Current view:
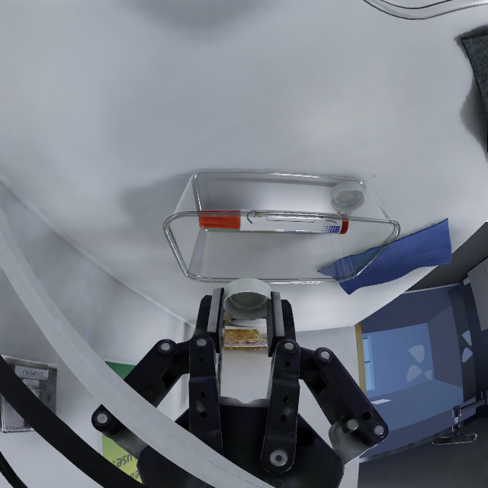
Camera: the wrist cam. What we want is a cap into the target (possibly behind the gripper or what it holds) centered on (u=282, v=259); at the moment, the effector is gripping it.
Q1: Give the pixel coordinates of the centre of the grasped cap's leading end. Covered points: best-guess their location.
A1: [248, 293]

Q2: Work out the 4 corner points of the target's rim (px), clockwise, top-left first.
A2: [159, 217], [407, 224], [348, 281], [189, 281]

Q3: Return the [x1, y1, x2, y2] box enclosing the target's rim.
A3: [159, 217, 407, 281]

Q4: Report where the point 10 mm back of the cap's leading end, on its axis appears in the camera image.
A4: [247, 306]

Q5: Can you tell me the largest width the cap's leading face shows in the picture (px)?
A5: 48 px

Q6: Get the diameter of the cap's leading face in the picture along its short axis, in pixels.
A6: 30 px

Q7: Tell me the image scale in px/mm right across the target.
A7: 1.3

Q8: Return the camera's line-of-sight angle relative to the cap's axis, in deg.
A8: 52°

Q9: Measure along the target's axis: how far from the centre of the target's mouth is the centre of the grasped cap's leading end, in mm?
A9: 32 mm

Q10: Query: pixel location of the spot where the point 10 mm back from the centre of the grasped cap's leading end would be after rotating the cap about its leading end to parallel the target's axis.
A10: [248, 308]

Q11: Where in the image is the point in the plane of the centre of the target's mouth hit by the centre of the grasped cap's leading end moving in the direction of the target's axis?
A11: [247, 251]

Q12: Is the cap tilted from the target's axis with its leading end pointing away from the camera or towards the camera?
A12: away

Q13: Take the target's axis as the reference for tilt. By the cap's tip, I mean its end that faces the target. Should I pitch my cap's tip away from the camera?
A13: No.

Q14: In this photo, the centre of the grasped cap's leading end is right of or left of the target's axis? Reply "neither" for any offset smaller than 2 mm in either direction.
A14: left

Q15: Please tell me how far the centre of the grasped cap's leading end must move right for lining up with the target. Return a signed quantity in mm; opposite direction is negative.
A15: +25

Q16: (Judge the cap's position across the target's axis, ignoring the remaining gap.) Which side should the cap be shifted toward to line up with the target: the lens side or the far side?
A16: the far side
